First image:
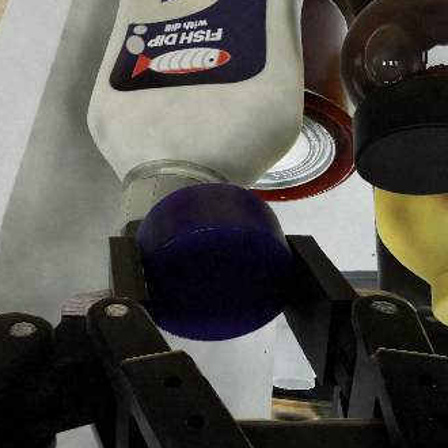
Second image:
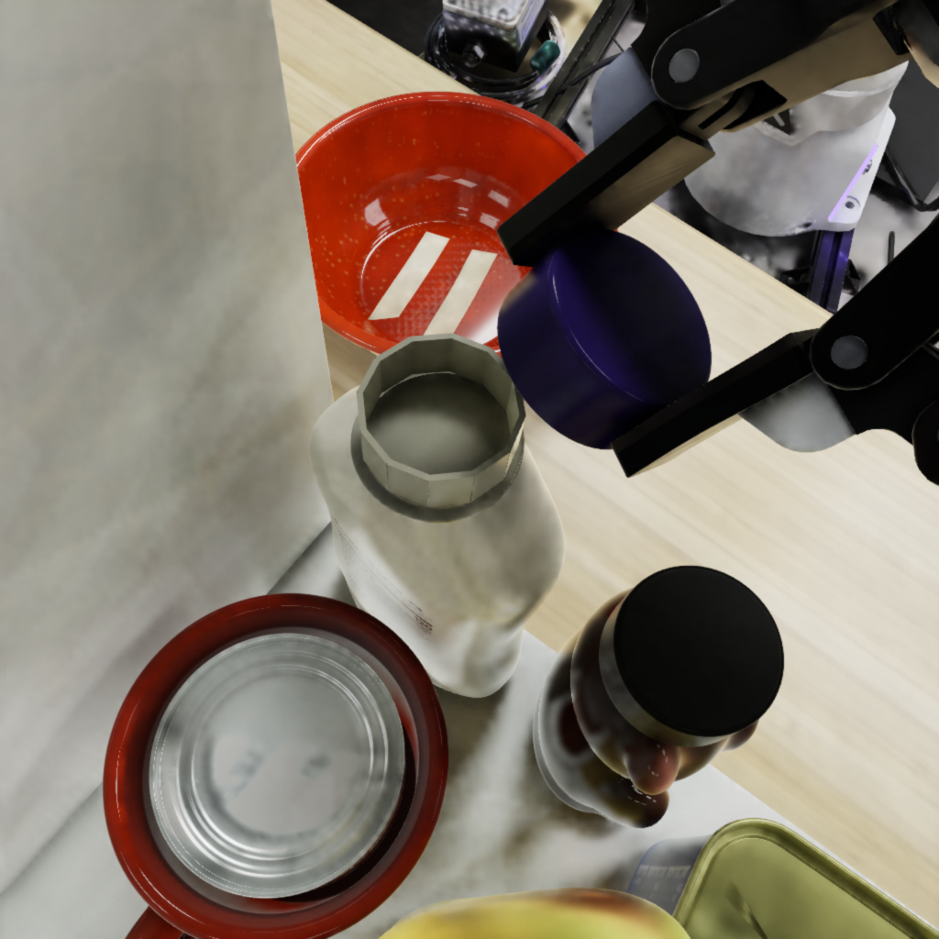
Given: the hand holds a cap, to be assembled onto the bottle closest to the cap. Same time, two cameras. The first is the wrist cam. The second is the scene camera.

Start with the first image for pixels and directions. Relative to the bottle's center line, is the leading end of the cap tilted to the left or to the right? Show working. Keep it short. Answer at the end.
Leading end at (206, 243)
10 mm back along its center line: (211, 268)
If it were straight, that would be at (201, 277)
The difference has a component of 8.3 px to the right
At about 3.86 px/mm, that's 8.3 / 3.86 = 2.2 mm
Its back end leans asin(2.2 / 10) = 13° that way, so its leading end points to the left
=> Left
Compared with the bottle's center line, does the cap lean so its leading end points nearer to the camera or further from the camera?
Further
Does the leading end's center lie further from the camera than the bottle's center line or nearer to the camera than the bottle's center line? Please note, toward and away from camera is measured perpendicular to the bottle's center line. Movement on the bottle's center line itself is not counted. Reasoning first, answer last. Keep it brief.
The first image: leading end at (206, 243), bottle at (170, 242)
The second image: leading end at (580, 358), bottle at (441, 403)
Let g be the gap along the axis, d the offset away from the first image's camera, and s the offset to the right in the first image
s ≈ 10.3 mm
In the first image it looks -1.3 mm out along the axis: 0.9 g + 0.43 d - 0.01 s = -1.3
In the second image it looks 27.9 mm across the axis (right is positive): -0.83 d + 0.56 s = 27.9
Solving: g = 11.4 mm, d = -26.7 mm
=> Nearer
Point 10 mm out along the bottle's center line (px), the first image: (166, 271)
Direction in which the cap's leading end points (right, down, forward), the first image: [-0.02, -0.58, 0.81]
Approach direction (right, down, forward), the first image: [0.19, -0.85, 0.49]
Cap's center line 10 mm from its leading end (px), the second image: (611, 334)
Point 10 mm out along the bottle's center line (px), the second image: (442, 379)
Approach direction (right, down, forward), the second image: [-0.06, 0.42, 0.91]
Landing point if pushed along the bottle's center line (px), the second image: (570, 387)
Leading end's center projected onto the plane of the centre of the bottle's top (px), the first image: (210, 207)
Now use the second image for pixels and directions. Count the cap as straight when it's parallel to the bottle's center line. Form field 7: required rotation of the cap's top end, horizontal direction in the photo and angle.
Left, 26°
